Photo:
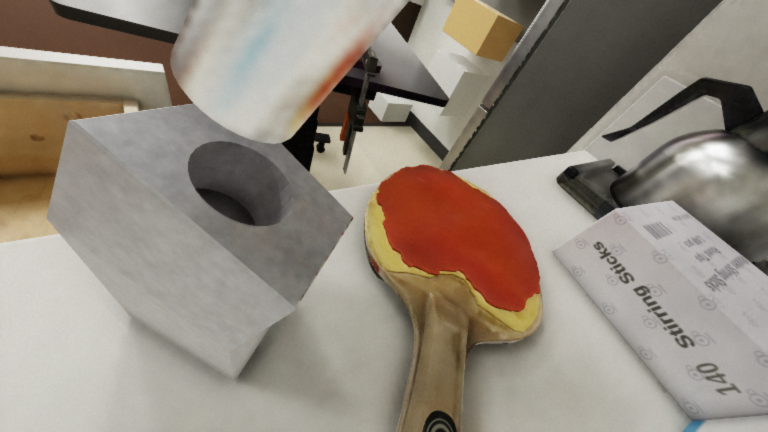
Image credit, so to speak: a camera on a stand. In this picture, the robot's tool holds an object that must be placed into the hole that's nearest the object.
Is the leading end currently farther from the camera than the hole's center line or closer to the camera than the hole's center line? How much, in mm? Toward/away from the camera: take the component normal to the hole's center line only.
Farther, 0.5 mm
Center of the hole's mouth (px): (248, 182)
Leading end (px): (239, 100)
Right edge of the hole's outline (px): (292, 208)
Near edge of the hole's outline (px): (227, 217)
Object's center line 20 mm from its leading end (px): (289, 23)
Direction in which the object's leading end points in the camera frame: [-0.72, 0.51, 0.46]
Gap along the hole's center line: 19.5 mm
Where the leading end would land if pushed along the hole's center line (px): (204, 154)
